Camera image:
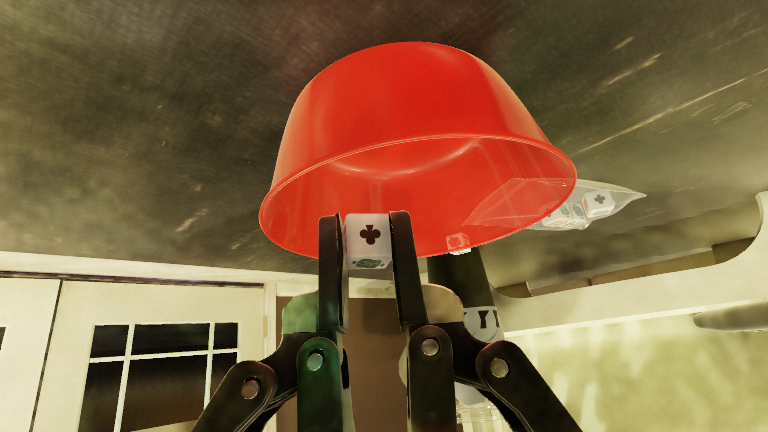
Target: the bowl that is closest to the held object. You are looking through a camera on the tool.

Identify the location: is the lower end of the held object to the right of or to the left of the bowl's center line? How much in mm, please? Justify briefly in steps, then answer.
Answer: Leading end at (365,221), bowl at (415,220)
Gap along the axis ≈ 2.3 mm
Pushed straight in, it lands at (365,215)
Its miss has a component of 49.2 px left
Scale that way ≈ 2.62 px/mm
Offset = 49.2 / 2.62 = 18.8 mm
=> 18.8 mm left
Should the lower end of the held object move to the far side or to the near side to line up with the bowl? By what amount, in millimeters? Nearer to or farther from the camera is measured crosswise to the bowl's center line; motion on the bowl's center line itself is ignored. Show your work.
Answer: Leading end at (365,221), bowl at (415,220)
Gap along the axis ≈ 2.3 mm
Pushed straight in, it lands at (365,215)
Its miss has a component of 11.0 px to the near side
Scale that way ≈ 0.92 px/mm
Offset = 11.0 / 0.92 = 12.0 mm
=> 12.0 mm to the far side
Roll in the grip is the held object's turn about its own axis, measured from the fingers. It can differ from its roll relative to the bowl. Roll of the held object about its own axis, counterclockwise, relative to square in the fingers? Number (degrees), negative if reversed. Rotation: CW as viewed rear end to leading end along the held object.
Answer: -11
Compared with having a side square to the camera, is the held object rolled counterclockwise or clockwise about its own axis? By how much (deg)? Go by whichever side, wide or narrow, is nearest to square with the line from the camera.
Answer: 9° clockwise
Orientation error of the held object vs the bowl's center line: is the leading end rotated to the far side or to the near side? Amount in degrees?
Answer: 2° to the far side
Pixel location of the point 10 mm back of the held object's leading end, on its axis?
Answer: (367,247)
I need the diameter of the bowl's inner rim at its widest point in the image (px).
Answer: 311
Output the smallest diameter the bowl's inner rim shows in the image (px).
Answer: 115
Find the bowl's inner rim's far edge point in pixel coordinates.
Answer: (413,257)
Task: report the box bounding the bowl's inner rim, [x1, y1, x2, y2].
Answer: [263, 136, 572, 260]
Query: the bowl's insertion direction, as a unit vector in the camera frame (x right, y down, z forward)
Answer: [-0.11, -0.93, 0.36]
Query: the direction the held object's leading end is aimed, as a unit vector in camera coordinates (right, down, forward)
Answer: [-0.08, -0.92, 0.38]
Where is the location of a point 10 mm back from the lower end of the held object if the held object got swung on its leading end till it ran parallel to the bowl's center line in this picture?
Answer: (368,247)
